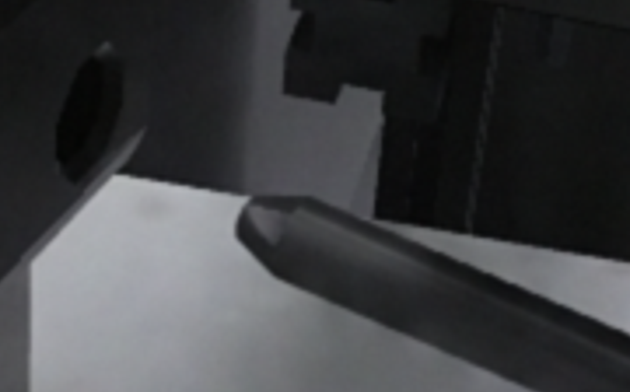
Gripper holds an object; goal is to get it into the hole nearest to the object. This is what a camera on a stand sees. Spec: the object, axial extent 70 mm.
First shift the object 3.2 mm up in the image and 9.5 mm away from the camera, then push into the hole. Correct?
No. That move goes the wrong way. Tilt the object's tail end 4 deg up in the image and 3 deg away from the camera, pivoting on its leading end. Move the object 3.2 mm up in the image and 9.5 mm towards the camera. Then slide it straight in.
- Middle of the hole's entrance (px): [85, 112]
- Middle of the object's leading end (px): [244, 216]
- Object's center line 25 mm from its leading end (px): [568, 357]
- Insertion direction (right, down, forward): [-0.94, -0.32, 0.15]
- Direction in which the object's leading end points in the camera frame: [-0.90, -0.39, 0.19]
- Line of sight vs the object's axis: 70 deg
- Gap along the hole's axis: 9.5 mm
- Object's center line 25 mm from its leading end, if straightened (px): [582, 331]
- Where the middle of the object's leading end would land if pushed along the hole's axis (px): [120, 174]
